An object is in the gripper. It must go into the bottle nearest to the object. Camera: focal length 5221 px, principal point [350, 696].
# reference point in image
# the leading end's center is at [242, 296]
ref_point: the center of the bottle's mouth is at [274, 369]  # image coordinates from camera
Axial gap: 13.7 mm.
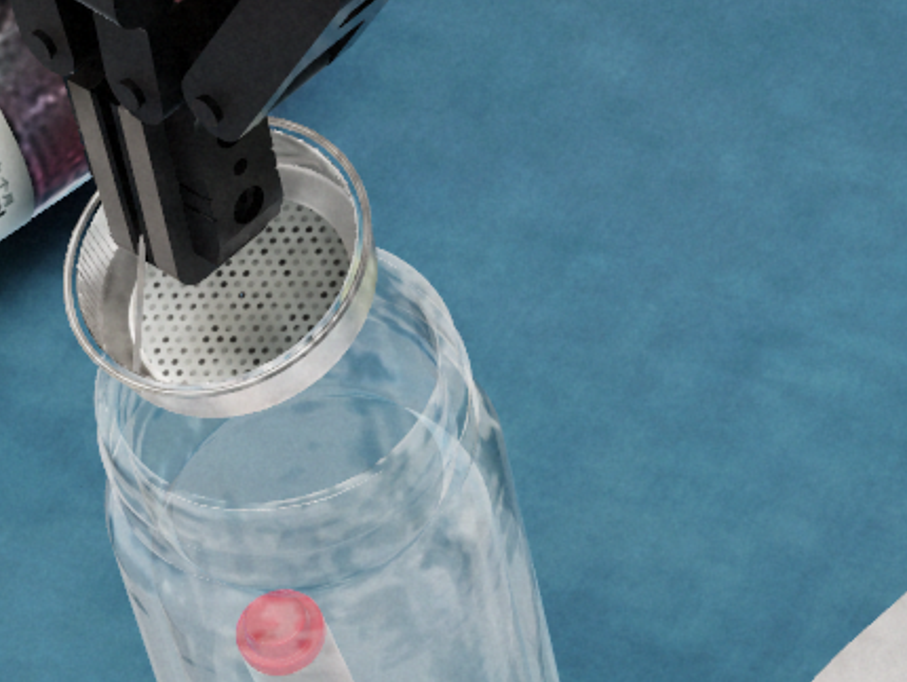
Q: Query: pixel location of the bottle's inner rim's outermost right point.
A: [435, 324]

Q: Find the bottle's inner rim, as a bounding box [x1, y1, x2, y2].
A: [110, 244, 439, 500]

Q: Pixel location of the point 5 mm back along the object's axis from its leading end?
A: [232, 280]

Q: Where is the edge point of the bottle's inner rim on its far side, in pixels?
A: [241, 251]

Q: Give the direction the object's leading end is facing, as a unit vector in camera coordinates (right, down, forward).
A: [0.30, 0.43, 0.85]

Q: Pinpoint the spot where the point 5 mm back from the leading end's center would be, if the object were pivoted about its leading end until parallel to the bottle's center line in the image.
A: [237, 275]

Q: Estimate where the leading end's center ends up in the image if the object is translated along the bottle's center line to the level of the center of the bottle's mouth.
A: [258, 352]

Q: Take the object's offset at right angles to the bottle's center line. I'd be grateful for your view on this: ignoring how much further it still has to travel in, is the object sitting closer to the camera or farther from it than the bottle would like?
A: farther

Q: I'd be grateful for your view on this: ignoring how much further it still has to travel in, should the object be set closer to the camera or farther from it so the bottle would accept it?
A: closer

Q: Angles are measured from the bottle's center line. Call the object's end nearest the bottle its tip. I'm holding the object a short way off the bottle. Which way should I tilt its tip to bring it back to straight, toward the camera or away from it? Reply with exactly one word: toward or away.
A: toward

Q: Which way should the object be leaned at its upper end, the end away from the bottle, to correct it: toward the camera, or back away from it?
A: Back away from it

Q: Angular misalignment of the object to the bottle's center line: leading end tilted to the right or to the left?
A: right
